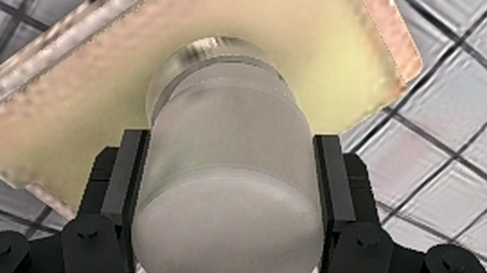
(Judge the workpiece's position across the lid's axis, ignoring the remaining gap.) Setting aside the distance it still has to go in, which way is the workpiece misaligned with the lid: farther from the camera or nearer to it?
Nearer
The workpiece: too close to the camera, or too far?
Too close
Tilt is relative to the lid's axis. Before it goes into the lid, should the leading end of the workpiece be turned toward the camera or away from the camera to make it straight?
toward
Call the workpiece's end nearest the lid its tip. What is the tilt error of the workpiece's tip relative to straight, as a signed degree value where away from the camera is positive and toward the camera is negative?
+6°
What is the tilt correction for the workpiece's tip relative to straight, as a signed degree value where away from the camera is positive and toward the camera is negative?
-6°
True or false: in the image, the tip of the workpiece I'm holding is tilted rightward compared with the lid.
True
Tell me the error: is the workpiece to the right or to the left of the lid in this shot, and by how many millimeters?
To the right, 2.6 millimeters
